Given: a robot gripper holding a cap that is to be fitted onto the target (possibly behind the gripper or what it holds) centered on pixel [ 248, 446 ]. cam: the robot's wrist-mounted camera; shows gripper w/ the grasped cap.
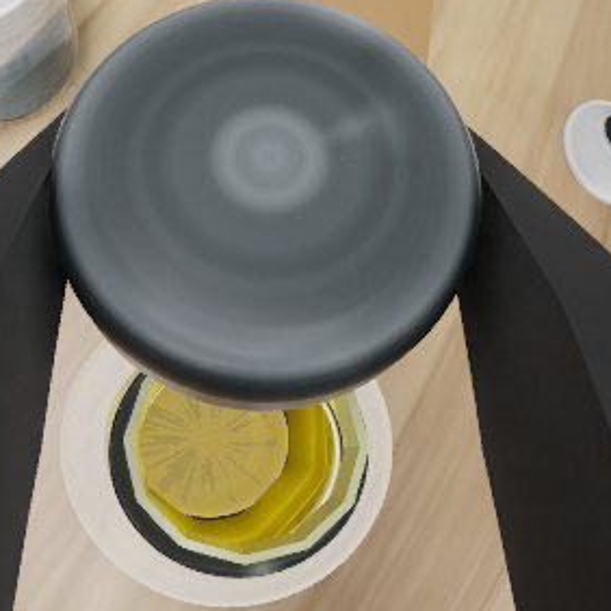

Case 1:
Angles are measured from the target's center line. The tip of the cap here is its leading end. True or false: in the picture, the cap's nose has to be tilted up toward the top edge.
True
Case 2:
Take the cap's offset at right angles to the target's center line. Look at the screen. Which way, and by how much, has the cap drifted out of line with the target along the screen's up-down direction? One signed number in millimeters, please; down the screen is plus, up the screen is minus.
-24.4 mm
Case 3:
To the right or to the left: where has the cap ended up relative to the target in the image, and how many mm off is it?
To the left, 1.7 mm
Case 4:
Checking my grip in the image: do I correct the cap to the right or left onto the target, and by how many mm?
Right, 1.7 mm
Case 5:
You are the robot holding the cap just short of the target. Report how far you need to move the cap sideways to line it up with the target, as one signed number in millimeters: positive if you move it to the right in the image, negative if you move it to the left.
+1.7 mm
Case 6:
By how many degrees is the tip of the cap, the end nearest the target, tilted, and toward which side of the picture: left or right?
3° to the right
